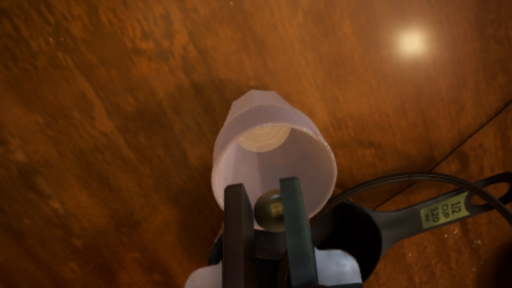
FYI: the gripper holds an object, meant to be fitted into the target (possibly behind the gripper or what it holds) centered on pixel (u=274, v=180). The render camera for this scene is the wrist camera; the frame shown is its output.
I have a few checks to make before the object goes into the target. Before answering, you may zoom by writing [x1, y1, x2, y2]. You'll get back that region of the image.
[180, 38, 430, 288]
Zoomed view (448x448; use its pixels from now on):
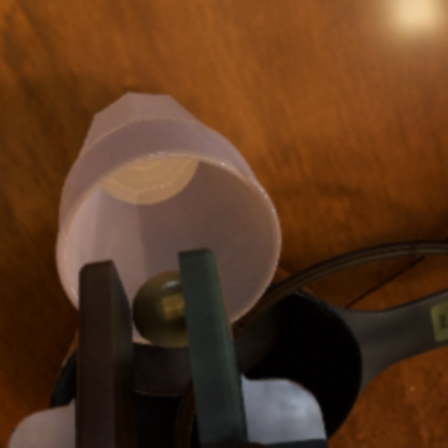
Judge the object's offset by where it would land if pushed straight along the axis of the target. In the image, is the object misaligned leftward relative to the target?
Yes
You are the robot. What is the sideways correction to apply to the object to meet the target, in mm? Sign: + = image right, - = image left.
+2.0 mm
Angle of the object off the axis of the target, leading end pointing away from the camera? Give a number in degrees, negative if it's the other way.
-3
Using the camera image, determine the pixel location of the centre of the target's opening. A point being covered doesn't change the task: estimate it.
[170, 255]
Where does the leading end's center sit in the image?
[171, 299]
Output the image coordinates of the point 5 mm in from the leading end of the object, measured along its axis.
[175, 314]
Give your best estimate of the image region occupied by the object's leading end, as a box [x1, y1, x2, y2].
[132, 266, 210, 330]
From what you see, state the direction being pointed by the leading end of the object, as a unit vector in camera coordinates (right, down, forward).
[-0.12, -0.48, 0.87]
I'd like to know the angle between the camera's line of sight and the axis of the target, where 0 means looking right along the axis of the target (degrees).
32°
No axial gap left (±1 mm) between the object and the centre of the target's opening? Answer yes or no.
no
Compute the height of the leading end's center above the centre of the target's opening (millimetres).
17.0 mm
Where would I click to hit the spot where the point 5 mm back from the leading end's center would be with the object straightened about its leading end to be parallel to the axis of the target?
[174, 313]
